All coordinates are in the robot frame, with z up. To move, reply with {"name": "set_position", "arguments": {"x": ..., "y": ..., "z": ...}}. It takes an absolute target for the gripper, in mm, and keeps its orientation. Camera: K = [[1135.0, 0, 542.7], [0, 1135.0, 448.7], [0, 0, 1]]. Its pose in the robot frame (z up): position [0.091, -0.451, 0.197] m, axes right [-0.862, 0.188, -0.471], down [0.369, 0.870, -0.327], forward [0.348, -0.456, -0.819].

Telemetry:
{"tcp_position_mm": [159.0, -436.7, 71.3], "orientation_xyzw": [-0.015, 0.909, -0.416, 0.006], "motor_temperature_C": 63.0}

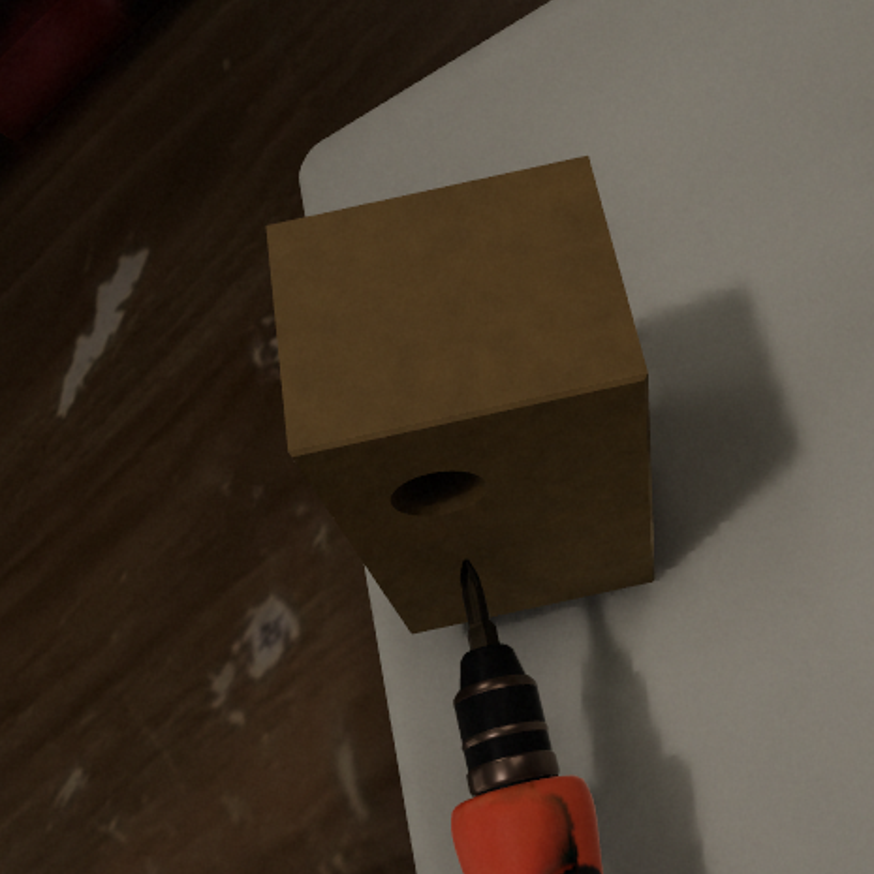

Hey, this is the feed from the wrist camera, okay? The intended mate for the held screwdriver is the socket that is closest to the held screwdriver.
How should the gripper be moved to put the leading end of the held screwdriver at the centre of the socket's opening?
{"name": "set_position", "arguments": {"x": 151.7, "y": -438.1, "z": 88.5}}
